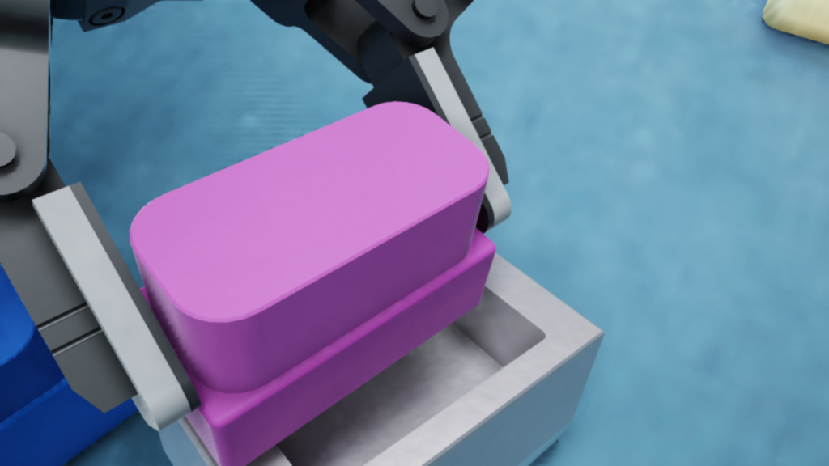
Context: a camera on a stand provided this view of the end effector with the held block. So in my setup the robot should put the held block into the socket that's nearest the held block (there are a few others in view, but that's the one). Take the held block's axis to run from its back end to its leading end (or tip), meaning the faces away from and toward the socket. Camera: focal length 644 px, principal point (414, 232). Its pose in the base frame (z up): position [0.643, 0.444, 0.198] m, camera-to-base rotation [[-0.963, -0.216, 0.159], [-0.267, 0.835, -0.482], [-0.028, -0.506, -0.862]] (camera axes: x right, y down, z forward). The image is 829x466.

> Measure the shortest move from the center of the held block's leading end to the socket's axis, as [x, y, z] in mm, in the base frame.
[-14.8, -5.1, -2.0]
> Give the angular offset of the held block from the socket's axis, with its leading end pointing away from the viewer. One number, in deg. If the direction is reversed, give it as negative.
+9
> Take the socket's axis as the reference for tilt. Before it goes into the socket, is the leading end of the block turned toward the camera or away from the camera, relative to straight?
away
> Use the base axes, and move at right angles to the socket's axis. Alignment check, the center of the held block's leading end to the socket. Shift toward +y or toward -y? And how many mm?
5 mm -y
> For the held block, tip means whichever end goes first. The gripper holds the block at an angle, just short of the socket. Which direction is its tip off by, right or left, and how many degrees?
Left, 2 degrees
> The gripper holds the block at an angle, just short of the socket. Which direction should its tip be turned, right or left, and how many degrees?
Right, 2 degrees
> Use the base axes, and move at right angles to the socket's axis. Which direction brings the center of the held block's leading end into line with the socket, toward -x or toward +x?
-x
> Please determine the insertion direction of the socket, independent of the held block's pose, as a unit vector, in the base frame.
[0.00, 0.37, -0.93]
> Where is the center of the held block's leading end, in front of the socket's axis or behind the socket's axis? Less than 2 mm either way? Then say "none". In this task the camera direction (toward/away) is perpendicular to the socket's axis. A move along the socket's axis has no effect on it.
none
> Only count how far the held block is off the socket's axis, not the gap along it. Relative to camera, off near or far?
Near
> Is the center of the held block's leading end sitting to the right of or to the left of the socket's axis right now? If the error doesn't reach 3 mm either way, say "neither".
Left
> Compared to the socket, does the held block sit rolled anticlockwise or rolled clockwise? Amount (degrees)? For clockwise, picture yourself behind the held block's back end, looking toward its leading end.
1° anticlockwise
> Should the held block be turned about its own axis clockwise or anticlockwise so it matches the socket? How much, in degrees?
1° clockwise
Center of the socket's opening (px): (397, 357)
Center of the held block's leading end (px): (324, 326)
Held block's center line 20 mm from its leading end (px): (324, 264)
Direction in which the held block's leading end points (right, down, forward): [-0.11, 0.67, 0.73]
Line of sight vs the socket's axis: 41°
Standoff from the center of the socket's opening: 10 mm
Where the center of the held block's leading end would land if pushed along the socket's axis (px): (324, 358)
